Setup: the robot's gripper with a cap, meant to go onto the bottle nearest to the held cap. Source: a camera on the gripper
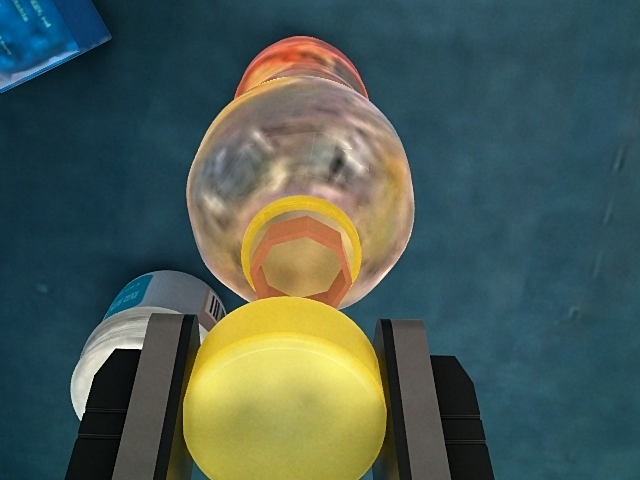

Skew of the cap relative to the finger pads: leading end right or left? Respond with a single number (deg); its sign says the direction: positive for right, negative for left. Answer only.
+1
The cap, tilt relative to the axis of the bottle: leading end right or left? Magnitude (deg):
right, 1 deg
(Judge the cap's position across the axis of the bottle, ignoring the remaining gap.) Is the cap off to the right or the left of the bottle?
It's off to the left.
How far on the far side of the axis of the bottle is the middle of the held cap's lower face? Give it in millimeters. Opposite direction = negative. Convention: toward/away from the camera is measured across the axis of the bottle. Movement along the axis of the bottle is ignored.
-8
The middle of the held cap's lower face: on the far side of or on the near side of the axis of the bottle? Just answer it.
near side
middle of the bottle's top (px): (301, 278)
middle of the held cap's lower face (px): (287, 375)
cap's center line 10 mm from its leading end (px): (285, 413)
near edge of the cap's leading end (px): (288, 292)
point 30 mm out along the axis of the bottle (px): (301, 345)
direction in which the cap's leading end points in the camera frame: [-0.01, -0.37, 0.93]
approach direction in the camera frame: [-0.02, -0.38, 0.92]
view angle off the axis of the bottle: 26 deg
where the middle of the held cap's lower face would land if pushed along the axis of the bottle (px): (291, 246)
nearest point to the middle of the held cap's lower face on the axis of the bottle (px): (301, 417)
